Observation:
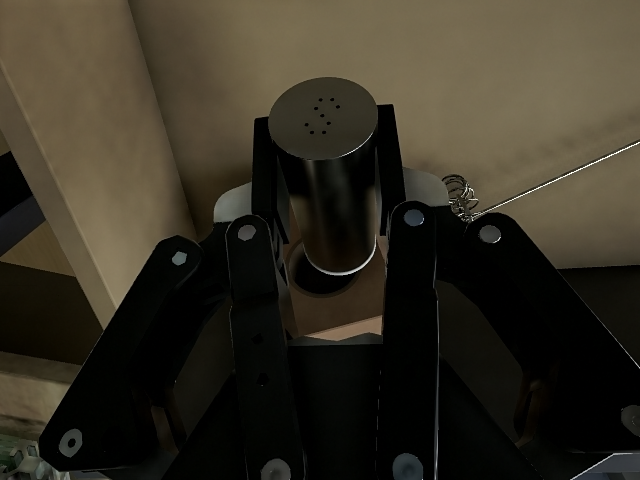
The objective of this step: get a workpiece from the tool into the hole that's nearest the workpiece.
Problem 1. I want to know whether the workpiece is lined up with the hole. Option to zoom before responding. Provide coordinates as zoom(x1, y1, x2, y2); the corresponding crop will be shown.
zoom(220, 0, 550, 330)
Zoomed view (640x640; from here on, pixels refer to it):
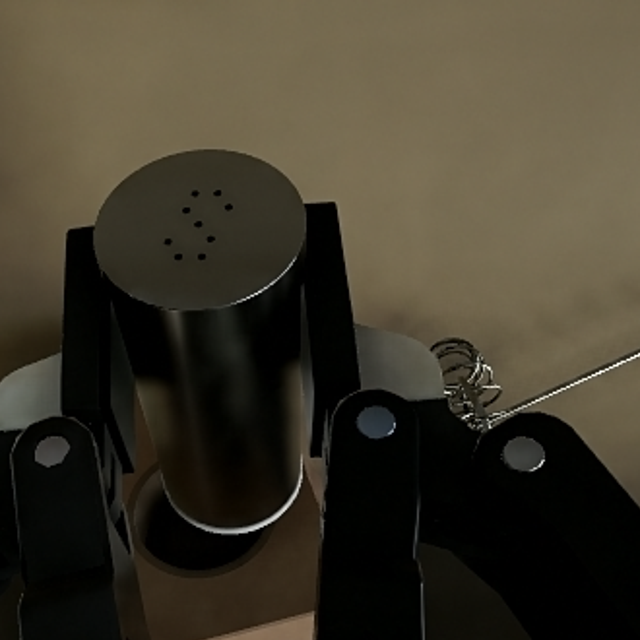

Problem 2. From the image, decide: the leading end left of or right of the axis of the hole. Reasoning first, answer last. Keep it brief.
Leading end at (231, 470), hole at (200, 509)
Gap along the axis ≈ 16.2 mm
Pushed straight in, it lands at (237, 505)
Its miss has a component of 36.5 px right
Scale that way ≈ 3.97 px/mm
Offset = 36.5 / 3.97 = 9.2 mm
=> right

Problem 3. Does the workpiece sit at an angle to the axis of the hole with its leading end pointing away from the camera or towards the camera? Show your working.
Leading end at (231, 470)
50 mm back along its center line: (213, 345)
If it were straight, that would be at (208, 323)
The difference has a component of 21.0 px towards the camera
At about 4.09 px/mm, that's 21.0 / 4.09 = 5.1 mm
Its back end leans asin(5.1 / 50) = 6° that way, so its leading end points away from the camera
=> away
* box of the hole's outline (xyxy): [134, 453, 268, 570]
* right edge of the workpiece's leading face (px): (300, 456)
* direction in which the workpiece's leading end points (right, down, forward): [0.11, 0.46, 0.88]
